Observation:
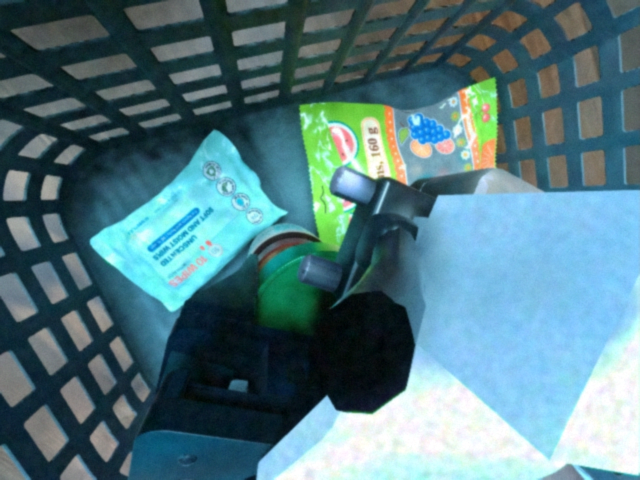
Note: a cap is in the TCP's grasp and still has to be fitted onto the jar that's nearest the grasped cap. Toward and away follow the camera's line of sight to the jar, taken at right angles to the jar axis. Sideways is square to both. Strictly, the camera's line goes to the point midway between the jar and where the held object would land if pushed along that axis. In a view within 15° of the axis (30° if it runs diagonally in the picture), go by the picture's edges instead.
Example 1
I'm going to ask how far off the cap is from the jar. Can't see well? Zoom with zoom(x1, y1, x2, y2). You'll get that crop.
zoom(190, 180, 420, 410)
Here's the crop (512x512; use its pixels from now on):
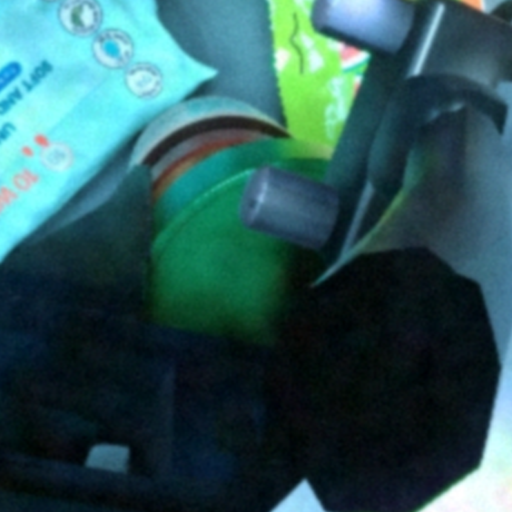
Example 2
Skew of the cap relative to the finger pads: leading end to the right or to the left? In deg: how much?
0 deg
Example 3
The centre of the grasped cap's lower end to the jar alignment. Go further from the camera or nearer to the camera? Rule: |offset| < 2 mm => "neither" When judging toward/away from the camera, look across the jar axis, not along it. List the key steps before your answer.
Leading end at (276, 282), jar at (238, 240)
Gap along the axis ≈ 35.2 mm
Pushed straight on, it lands at (251, 232)
Its miss has a component of 2.0 px nearer to the camera
Scale that way ≈ 3.28 px/mm
Offset = 2.0 / 3.28 = 0.6 mm
Answer: neither
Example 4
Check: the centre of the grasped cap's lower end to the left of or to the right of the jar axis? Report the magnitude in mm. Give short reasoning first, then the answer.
Leading end at (276, 282), jar at (238, 240)
Gap along the axis ≈ 35.2 mm
Pushed straight on, it lands at (251, 232)
Its miss has a component of 15.5 px to the right
Scale that way ≈ 3.53 px/mm
Offset = 15.5 / 3.53 = 4.4 mm
Answer: right, 4.4 mm
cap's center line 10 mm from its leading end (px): (286, 300)
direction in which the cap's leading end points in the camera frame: [-0.23, -0.16, 0.96]
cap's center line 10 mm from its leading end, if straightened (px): (286, 301)
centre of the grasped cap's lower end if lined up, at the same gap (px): (260, 293)
